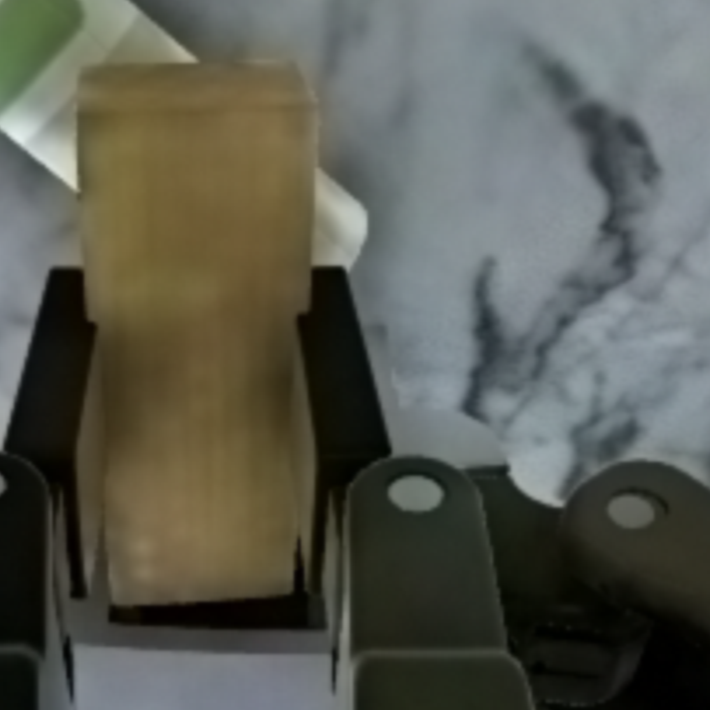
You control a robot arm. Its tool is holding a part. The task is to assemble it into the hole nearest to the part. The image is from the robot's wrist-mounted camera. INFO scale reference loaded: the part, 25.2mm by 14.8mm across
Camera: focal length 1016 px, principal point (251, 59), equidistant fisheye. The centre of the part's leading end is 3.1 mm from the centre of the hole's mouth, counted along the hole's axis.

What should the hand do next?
Roll the part 9 degrees clockwise, as seen from its back end. Move the part 3 mm to the right. Then slide it straight in.
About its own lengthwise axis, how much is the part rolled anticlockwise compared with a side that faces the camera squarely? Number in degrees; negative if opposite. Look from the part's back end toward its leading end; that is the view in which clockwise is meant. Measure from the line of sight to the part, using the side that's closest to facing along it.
4
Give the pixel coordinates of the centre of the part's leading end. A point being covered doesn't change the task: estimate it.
(198, 566)
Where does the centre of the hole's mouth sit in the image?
(220, 579)
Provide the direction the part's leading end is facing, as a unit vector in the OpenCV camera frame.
[-0.02, 0.94, 0.33]
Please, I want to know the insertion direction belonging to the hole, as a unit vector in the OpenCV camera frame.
[-0.01, 0.94, 0.33]
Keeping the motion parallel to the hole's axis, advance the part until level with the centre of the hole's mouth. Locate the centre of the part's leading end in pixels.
(199, 579)
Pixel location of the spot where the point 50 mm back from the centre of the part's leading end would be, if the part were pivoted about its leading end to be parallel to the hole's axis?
(189, 278)
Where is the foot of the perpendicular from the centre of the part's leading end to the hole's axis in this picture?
(220, 566)
